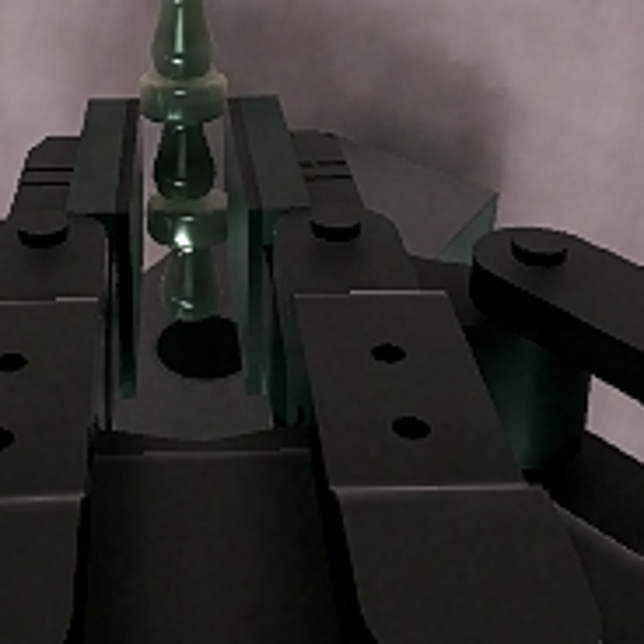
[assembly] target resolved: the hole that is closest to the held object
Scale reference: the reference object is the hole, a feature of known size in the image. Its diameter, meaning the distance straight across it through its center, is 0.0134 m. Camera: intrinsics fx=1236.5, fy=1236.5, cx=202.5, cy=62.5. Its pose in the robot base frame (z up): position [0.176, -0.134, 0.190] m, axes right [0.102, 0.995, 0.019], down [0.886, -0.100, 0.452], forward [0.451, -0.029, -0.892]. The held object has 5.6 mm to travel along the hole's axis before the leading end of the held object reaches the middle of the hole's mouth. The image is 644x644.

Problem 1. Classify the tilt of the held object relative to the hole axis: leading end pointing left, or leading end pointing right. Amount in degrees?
right, 1 degree
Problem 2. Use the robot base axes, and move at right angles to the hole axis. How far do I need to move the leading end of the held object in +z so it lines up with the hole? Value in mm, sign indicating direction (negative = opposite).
0.0
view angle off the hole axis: 50 degrees
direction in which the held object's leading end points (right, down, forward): [0.01, 0.97, 0.22]
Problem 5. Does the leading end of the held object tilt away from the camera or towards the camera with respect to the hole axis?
towards
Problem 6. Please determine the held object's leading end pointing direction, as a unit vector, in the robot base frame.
[0.97, -0.09, 0.24]
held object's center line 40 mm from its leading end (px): [187, 18]
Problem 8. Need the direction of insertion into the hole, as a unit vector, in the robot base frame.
[0.99, -0.11, 0.00]
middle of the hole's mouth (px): [205, 346]
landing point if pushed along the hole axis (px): [191, 346]
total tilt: 14 degrees
